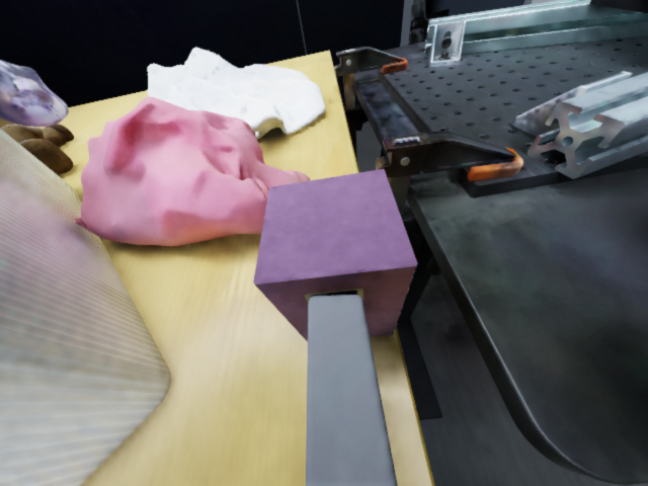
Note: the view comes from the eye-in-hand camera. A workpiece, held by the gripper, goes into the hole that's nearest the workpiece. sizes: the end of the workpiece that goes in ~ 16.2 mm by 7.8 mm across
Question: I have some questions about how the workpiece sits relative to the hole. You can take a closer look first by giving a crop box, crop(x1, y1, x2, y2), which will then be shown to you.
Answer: crop(170, 176, 480, 486)
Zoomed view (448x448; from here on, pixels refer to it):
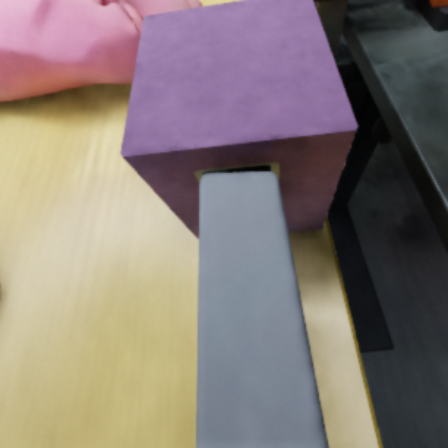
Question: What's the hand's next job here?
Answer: Tilt the workpiece's back end 10 degrees away from the camera, pivoting on its leading end. Shift the workpiece 11 mm away from the camera. Then slide it straight in.
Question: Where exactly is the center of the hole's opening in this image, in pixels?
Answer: x=237, y=175
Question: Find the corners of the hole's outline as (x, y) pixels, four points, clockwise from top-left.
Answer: x=201, y=171, x=270, y=164, x=272, y=178, x=208, y=185
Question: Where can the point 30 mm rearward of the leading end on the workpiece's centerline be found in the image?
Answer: x=252, y=356
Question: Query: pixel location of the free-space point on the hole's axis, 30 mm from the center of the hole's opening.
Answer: x=248, y=318
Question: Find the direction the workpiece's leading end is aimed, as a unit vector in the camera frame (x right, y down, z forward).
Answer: [-0.03, -0.68, 0.73]
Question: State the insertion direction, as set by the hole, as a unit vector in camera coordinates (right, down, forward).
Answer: [-0.04, -0.79, 0.61]
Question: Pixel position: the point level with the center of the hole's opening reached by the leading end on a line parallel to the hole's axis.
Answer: x=236, y=155
